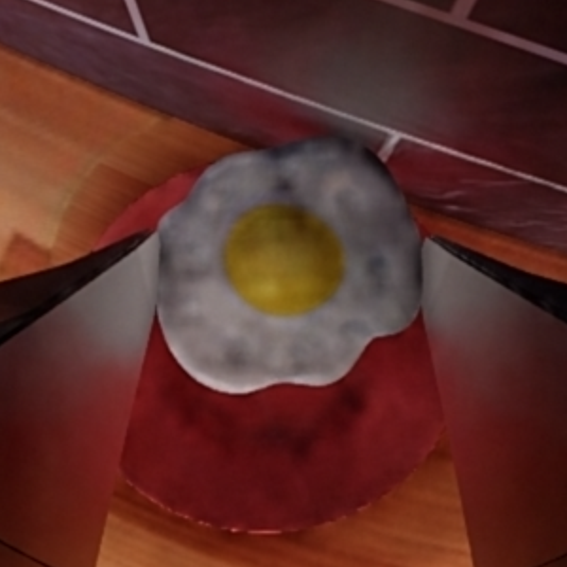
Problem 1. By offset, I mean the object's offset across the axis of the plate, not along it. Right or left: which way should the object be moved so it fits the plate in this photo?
left
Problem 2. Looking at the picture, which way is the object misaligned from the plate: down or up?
Up
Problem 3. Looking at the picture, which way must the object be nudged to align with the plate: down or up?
Down
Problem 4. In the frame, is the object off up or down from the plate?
up
